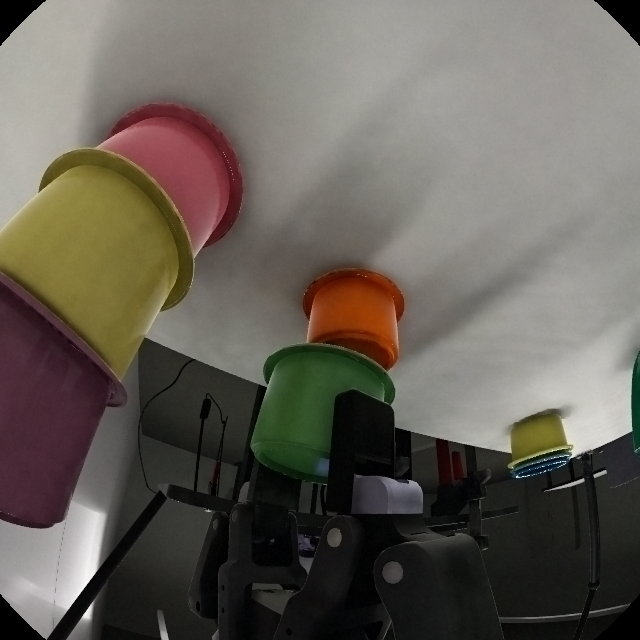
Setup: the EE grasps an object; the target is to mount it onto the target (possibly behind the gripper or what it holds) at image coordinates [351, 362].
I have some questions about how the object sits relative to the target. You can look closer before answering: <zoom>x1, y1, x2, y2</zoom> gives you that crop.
<zoom>220, 280, 440, 500</zoom>
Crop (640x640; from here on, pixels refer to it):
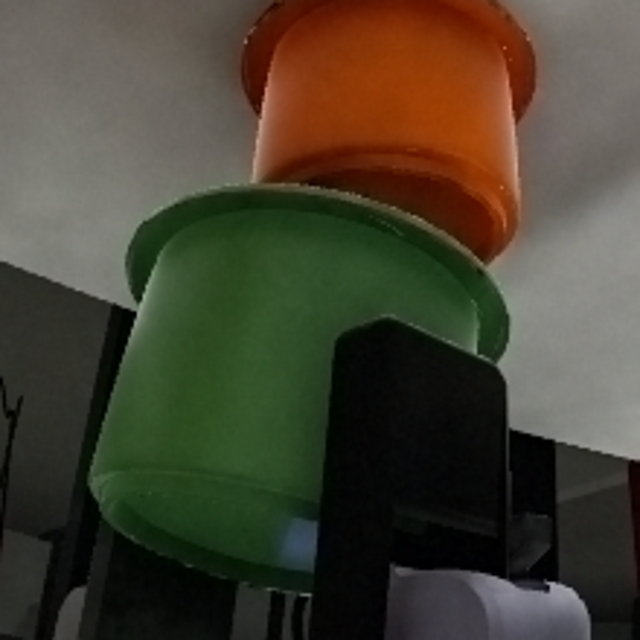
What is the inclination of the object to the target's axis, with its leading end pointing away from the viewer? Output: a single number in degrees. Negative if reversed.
5
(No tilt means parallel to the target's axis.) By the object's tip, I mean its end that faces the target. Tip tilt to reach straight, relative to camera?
5° toward the camera.
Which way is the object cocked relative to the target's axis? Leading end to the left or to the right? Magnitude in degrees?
right, 7°
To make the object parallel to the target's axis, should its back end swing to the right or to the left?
right
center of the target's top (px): x=383, y=239
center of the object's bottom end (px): x=315, y=305
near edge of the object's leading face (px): x=318, y=180
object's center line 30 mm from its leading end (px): x=267, y=502
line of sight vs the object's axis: 59°
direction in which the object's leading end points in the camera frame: [0.21, -0.70, 0.69]
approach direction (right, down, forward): [0.09, -0.77, 0.63]
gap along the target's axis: 12.2 mm
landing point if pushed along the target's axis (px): x=321, y=233
